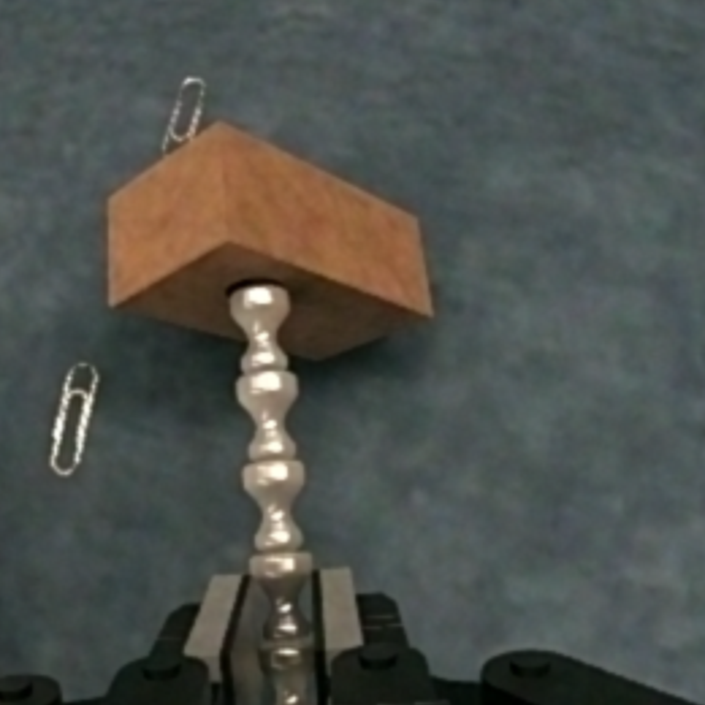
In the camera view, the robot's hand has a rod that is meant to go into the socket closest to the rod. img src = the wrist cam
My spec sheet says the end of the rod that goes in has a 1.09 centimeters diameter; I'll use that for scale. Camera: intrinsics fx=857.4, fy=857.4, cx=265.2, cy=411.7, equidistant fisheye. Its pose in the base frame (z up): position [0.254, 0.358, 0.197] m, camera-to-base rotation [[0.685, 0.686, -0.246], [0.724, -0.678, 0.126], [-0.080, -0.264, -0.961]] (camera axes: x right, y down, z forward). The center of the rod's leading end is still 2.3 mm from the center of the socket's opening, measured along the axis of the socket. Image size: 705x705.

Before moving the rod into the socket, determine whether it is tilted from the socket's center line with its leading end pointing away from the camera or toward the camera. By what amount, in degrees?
toward, 5 degrees
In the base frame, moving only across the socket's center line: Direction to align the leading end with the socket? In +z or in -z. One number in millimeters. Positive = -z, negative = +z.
3.9
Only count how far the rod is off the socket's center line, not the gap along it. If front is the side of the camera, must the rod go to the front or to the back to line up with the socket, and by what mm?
To the back, 3.9 mm.
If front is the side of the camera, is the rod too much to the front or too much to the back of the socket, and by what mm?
Too much to the front, 3.9 mm.
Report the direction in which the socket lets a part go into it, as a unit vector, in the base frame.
[-0.78, 0.62, 0.00]
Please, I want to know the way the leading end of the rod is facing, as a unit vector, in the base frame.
[-0.77, 0.63, 0.09]
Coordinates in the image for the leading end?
(258, 293)
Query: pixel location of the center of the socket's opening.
(255, 290)
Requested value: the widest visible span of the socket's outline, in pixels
61 px
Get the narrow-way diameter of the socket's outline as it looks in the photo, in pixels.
24 px
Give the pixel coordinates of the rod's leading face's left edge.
(229, 295)
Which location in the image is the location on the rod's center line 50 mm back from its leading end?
(280, 564)
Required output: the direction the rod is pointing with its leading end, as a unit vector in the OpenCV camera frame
[-0.08, -0.98, 0.18]
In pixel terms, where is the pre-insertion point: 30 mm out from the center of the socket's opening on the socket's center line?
(268, 442)
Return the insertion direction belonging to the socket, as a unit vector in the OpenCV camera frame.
[-0.08, -0.96, 0.27]
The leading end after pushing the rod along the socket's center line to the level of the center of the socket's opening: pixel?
(257, 281)
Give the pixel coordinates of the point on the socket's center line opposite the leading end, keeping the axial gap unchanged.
(256, 301)
